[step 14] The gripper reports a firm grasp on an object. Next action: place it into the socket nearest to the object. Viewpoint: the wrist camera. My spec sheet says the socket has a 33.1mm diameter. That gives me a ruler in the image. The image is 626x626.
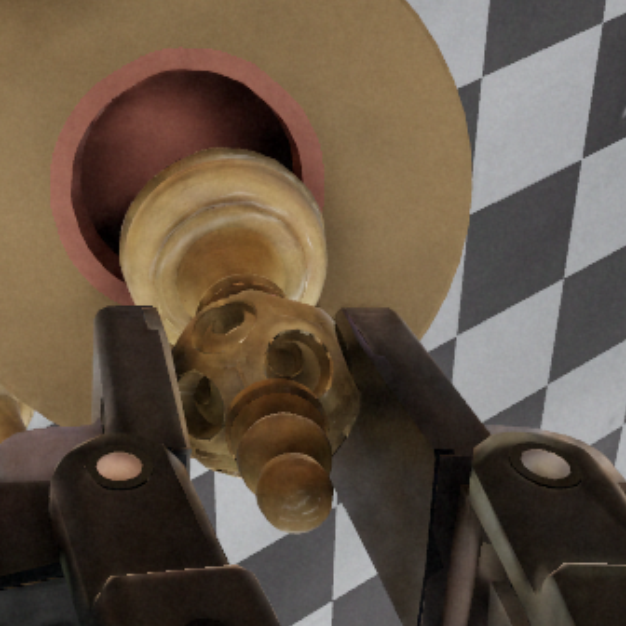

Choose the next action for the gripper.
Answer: Swing the object's back end 5° left and 14° up in the image, pivoting on its leading end. Move the object 5 mm left and 7 mm up in the image. Then guide it straight in.
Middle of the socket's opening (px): (187, 186)
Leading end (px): (221, 243)
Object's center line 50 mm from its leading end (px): (275, 415)
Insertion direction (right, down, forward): [0.09, -0.11, 0.99]
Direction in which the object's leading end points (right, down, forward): [-0.01, -0.35, 0.94]

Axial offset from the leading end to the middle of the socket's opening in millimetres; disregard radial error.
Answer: Unclear when looking along the axis: probably 2 to 23 mm. A side view would settle it.
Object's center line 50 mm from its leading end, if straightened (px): (232, 307)
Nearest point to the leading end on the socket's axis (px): (186, 189)
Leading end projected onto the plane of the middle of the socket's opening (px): (220, 238)
